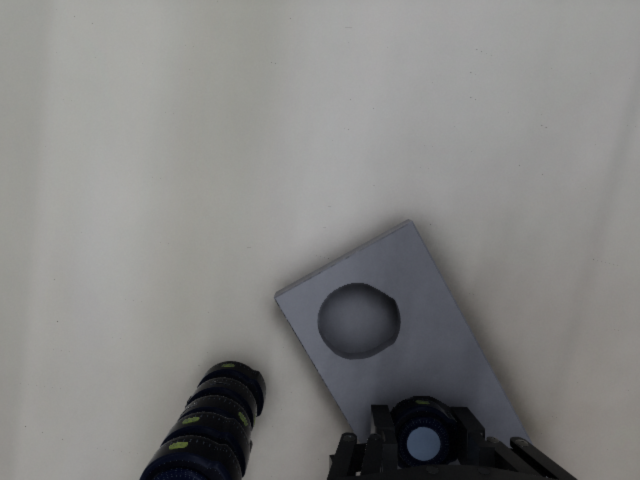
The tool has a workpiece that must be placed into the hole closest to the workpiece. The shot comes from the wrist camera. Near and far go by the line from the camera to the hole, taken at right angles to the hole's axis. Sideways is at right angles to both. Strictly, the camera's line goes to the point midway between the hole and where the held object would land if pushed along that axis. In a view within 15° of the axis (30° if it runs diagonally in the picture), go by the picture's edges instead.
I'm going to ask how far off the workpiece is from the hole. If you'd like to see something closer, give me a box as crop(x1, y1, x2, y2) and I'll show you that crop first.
crop(330, 290, 520, 480)
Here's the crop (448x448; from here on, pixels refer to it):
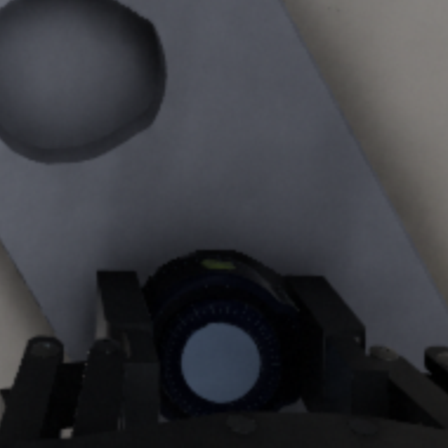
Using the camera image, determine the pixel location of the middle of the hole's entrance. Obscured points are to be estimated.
[217, 334]
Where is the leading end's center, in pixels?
[210, 331]
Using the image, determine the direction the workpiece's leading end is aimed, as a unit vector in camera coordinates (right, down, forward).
[0.02, 0.00, 1.00]
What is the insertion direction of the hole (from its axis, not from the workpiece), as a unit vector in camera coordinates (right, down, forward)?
[0.01, -0.13, 0.99]
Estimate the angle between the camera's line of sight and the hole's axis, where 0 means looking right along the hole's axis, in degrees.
34 deg
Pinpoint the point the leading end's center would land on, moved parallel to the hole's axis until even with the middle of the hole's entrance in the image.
[207, 321]
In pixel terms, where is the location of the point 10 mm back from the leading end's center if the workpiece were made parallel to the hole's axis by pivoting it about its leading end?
[223, 364]
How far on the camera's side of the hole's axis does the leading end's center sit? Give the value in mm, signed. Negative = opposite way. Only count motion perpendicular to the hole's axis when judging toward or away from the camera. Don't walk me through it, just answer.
3.2
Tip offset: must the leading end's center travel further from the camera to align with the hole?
Yes
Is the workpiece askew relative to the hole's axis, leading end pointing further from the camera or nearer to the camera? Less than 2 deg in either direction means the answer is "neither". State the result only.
Further
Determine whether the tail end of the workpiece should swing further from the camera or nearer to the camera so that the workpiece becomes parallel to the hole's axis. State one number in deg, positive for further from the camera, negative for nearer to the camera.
7
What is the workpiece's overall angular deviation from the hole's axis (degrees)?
8 deg
